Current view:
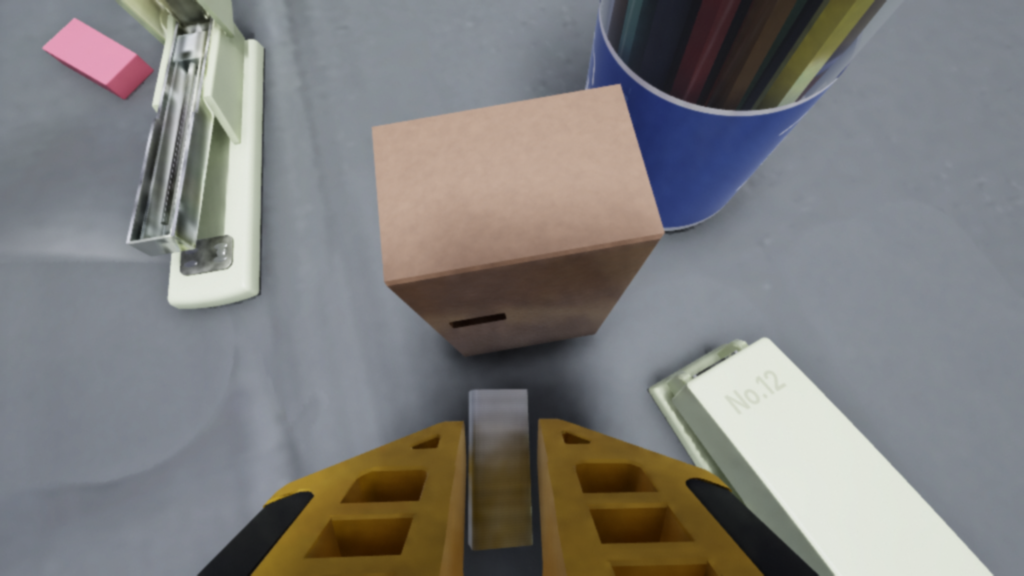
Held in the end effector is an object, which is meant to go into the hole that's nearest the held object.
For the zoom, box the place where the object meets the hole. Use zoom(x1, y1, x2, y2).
zoom(330, 236, 670, 576)
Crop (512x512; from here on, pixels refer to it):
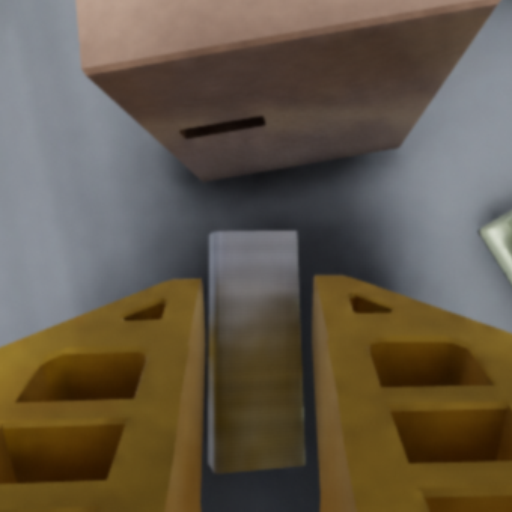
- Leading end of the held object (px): (253, 232)
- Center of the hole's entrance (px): (223, 127)
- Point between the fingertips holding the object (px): (258, 299)
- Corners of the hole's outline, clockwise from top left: (177, 130), (263, 115), (266, 125), (185, 139)
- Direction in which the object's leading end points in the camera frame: [-0.03, -0.95, 0.30]
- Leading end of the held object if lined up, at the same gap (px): (238, 234)
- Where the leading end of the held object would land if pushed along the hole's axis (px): (237, 126)
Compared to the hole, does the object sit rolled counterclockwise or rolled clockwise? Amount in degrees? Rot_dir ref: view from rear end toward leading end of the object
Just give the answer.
Clockwise, 17 degrees
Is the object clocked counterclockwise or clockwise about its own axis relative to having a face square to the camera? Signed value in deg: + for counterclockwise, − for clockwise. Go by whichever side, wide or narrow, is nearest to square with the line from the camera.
-12
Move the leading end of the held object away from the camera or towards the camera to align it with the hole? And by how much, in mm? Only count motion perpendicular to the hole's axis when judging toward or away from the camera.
Towards, 0.3 mm
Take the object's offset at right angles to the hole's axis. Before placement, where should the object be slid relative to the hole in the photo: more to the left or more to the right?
It should be slid more to the left.
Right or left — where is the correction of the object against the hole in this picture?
Left
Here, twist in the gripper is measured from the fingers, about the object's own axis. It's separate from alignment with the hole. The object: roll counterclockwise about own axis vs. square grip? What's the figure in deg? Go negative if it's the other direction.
-12
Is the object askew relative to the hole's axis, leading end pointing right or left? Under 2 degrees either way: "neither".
Right
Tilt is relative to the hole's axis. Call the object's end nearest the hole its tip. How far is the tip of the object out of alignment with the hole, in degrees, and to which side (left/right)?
8 degrees, right
